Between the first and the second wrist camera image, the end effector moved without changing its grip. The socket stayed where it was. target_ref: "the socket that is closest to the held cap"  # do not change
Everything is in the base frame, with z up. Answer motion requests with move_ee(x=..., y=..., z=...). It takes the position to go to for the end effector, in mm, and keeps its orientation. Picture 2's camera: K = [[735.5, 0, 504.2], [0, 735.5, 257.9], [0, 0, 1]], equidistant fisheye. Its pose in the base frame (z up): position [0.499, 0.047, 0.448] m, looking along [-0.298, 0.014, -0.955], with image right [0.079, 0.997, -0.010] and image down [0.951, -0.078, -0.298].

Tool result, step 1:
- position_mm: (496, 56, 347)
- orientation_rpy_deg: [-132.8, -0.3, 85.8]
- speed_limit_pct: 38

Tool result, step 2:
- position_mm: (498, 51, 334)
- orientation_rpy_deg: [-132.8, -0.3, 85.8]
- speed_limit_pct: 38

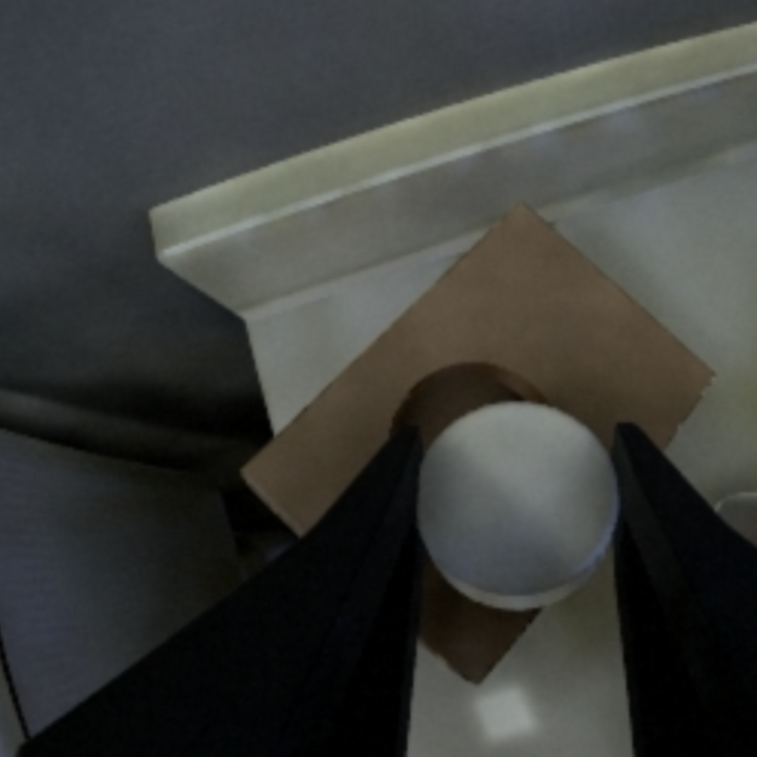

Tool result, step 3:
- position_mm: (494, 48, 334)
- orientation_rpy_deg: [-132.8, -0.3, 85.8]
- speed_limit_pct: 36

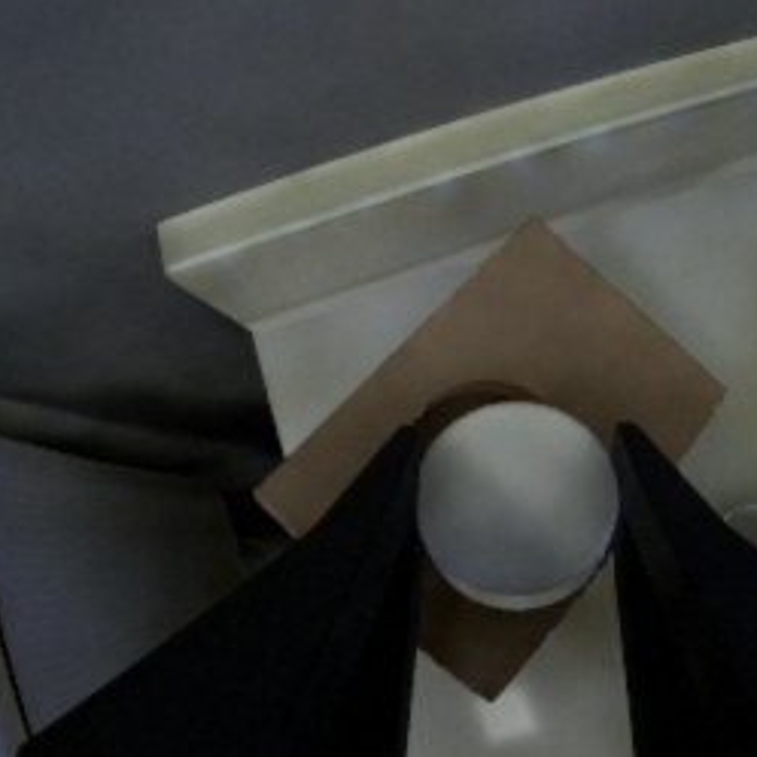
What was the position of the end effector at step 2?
(498, 51, 334)
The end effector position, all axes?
(494, 48, 334)
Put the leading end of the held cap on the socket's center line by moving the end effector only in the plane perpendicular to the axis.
move_ee(x=483, y=49, z=332)
